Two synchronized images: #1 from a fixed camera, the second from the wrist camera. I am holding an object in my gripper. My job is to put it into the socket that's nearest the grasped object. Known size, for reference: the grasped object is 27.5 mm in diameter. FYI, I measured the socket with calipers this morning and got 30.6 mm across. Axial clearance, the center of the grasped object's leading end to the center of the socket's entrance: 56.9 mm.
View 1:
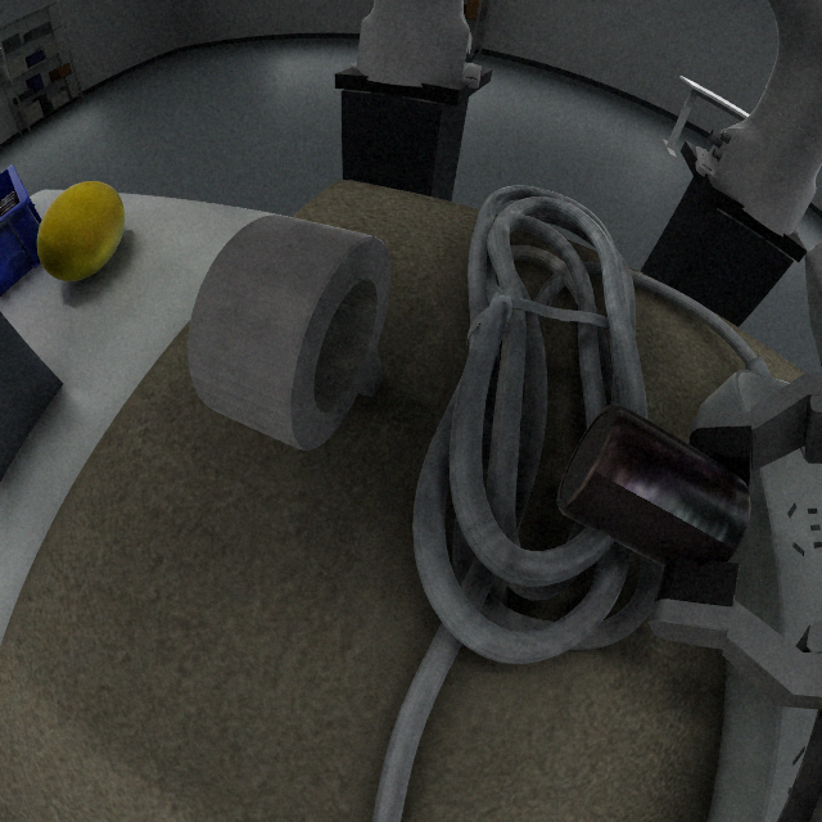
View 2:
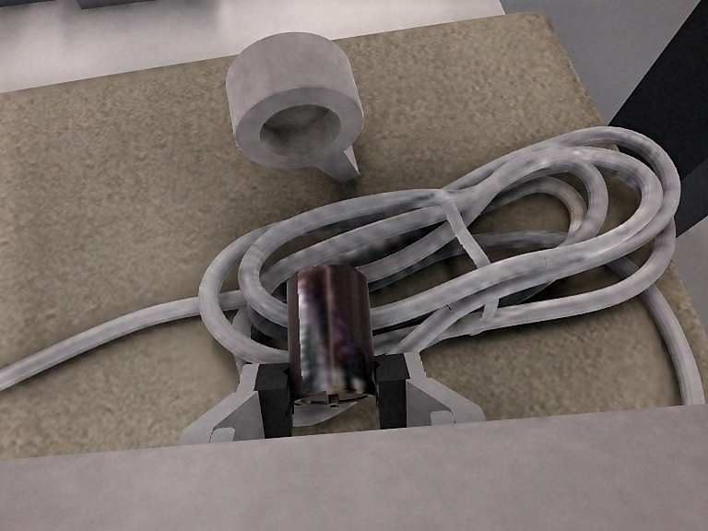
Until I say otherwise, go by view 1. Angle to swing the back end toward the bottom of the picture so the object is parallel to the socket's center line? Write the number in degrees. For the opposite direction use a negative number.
-6.8
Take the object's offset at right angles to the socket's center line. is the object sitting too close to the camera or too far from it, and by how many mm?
too far from the camera, 3 mm
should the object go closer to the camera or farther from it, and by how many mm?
closer to the camera, 3 mm
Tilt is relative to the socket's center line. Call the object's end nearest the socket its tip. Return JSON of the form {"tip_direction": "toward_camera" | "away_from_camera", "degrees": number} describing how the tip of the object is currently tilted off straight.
{"tip_direction": "away_from_camera", "degrees": 4.7}
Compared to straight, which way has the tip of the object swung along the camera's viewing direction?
Away from the camera
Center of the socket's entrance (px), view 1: [348, 347]
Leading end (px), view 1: [584, 455]
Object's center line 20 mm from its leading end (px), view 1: [654, 494]
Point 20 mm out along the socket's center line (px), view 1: [435, 377]
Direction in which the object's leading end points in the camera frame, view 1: [-0.87, -0.46, 0.19]
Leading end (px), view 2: [326, 277]
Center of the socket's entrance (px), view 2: [300, 132]
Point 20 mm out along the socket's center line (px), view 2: [310, 177]
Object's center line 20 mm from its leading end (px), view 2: [330, 334]
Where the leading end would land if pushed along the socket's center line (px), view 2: [297, 141]
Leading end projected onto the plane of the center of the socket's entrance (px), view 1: [346, 366]
